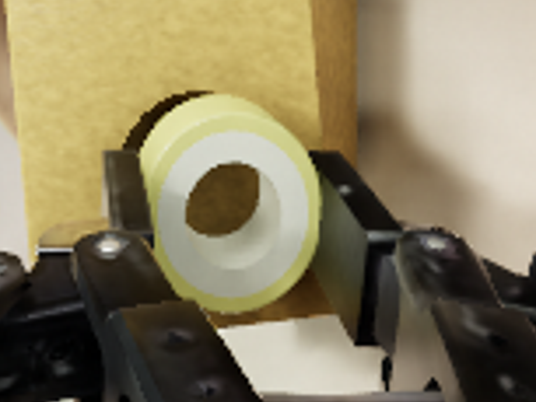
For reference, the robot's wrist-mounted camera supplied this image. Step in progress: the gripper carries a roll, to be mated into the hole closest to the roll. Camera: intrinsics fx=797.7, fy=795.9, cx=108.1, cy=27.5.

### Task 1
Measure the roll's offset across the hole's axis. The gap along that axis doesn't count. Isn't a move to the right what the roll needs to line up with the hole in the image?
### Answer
No

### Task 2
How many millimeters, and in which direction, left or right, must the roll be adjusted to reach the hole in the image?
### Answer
2 mm, left

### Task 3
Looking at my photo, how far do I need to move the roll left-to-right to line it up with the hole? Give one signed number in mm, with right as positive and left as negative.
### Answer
-2 mm

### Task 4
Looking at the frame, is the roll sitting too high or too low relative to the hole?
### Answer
Too high

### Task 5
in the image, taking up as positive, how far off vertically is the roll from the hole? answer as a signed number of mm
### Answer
+2 mm

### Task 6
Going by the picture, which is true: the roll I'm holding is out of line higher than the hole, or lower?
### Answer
higher

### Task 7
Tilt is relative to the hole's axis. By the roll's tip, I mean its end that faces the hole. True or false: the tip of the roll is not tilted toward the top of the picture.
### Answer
False

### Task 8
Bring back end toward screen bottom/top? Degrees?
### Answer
Toward screen top, 8°
